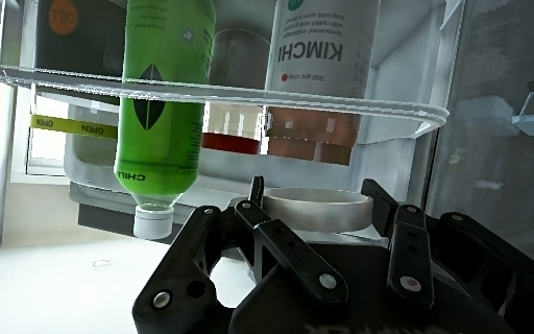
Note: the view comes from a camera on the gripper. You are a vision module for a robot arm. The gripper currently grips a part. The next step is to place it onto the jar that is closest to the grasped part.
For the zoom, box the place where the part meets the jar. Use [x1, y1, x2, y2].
[180, 84, 430, 334]
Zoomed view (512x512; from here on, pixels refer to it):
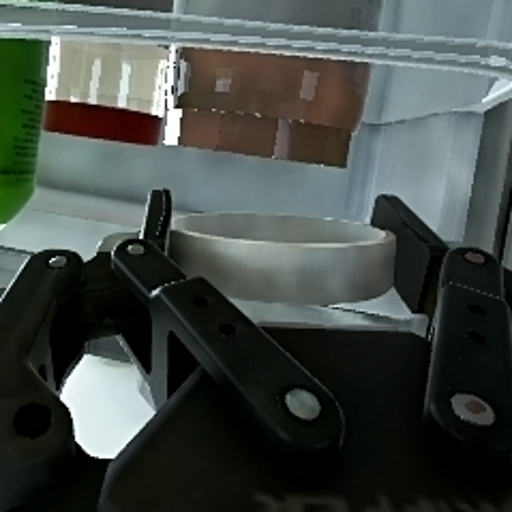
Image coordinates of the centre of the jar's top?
(252, 155)
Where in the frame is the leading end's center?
(273, 225)
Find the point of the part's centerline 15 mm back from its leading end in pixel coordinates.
(272, 269)
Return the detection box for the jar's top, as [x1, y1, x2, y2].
[165, 143, 344, 168]
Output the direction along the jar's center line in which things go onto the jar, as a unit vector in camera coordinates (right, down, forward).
[0.14, -0.99, -0.05]
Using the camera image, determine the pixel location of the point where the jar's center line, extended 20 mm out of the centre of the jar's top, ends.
(245, 207)
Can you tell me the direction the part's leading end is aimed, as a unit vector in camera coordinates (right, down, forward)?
[0.03, -1.00, -0.02]
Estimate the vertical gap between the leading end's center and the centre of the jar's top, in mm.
22.1 mm
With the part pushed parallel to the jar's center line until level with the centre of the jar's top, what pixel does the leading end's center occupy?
(283, 159)
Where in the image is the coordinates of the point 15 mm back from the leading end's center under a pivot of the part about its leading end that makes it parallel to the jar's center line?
(266, 269)
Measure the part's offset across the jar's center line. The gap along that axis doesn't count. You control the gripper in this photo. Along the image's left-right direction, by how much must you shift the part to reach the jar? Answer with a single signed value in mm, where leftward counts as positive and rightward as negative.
+10.7 mm
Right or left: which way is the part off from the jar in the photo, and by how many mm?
Right, 10.7 mm
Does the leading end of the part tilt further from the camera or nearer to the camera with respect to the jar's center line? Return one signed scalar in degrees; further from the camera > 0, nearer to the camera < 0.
1
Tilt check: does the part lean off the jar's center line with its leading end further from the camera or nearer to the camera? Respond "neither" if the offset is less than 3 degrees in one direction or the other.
neither
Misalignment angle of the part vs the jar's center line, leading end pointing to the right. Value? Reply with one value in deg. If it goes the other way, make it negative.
-7
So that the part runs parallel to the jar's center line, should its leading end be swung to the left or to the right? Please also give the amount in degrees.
Right, 7 degrees
